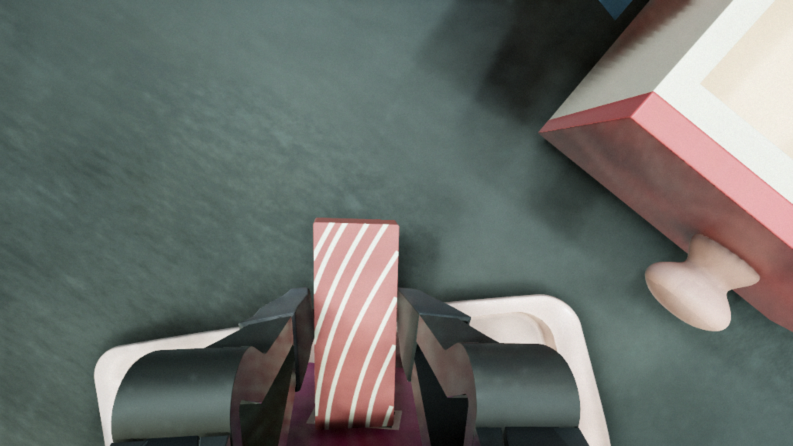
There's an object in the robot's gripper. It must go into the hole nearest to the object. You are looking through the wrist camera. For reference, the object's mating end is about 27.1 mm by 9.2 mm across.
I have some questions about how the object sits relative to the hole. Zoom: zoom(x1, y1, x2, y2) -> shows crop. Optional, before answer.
zoom(180, 136, 490, 446)
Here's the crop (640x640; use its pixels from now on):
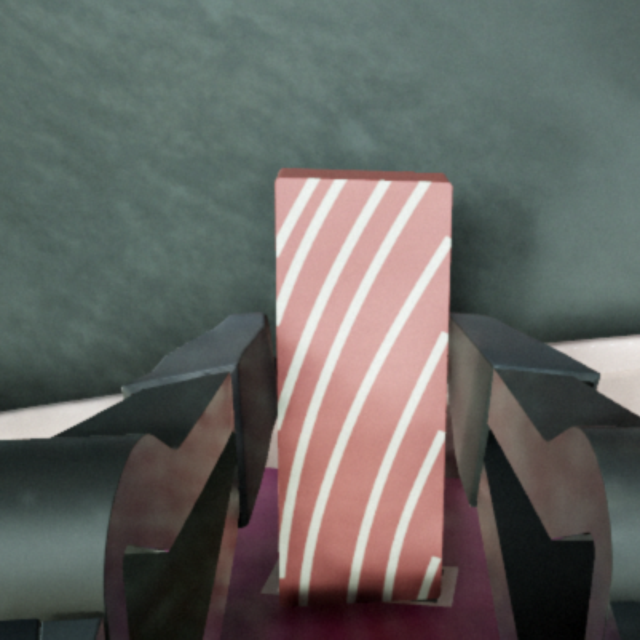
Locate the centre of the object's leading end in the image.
[360, 588]
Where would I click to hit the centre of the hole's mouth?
[361, 580]
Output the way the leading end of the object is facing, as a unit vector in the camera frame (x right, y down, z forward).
[-0.03, 0.98, 0.18]
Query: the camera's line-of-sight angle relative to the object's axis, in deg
57°
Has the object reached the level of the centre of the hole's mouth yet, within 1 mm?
Yes
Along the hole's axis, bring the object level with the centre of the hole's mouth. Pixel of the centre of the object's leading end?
[360, 588]
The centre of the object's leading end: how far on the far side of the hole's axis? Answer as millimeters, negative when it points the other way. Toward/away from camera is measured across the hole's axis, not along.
-2.5
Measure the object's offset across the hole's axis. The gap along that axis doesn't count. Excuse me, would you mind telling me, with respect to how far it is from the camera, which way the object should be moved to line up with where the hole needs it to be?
Farther from the camera
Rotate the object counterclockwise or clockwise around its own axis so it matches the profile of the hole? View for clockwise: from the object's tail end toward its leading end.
Clockwise
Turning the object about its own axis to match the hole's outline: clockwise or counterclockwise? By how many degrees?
Clockwise, 13°
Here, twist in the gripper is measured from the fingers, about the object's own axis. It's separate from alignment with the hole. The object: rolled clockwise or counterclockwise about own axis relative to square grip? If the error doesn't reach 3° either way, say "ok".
ok
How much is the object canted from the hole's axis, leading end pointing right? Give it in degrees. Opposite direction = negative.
-1
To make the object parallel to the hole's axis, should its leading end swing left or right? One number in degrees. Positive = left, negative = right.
-1
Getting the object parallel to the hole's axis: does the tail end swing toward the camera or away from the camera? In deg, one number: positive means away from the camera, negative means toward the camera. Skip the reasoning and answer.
1
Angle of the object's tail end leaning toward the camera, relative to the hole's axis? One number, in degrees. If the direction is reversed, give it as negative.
1
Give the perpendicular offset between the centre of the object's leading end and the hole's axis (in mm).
2.6 mm
